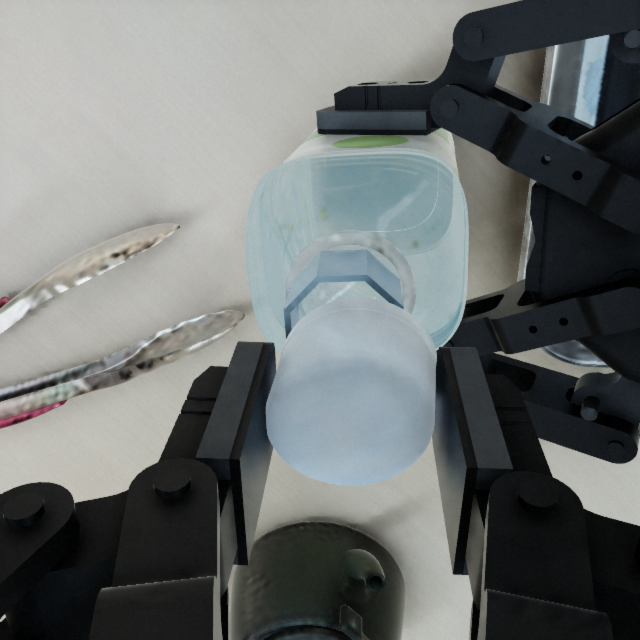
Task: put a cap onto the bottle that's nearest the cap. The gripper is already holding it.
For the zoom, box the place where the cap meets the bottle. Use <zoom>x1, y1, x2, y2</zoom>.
<zoom>240, 220, 470, 450</zoom>
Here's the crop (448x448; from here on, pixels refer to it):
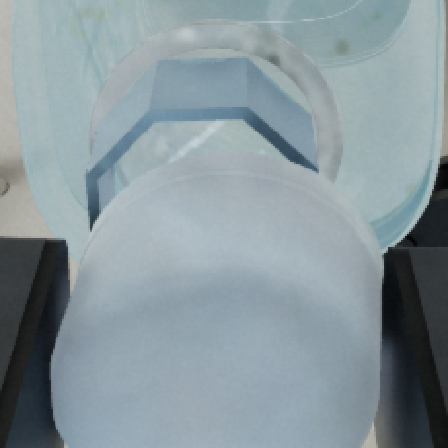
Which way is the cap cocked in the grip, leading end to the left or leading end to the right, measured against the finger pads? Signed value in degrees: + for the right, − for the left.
0
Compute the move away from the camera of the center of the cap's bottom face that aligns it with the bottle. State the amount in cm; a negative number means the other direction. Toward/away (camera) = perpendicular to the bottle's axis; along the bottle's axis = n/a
-0.36
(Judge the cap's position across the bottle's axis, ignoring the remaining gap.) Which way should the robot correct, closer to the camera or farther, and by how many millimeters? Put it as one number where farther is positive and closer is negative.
-3.6 mm
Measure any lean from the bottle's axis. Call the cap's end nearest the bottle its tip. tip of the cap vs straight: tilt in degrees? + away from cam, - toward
-8°
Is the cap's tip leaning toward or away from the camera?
It's leaning toward the camera.
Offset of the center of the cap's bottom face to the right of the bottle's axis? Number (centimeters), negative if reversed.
0.31
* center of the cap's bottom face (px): (231, 278)
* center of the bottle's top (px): (204, 216)
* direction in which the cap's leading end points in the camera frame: [0.06, -0.54, 0.84]
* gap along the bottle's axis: 0.78 cm
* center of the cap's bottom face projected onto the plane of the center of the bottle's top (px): (231, 245)
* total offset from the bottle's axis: 0.48 cm
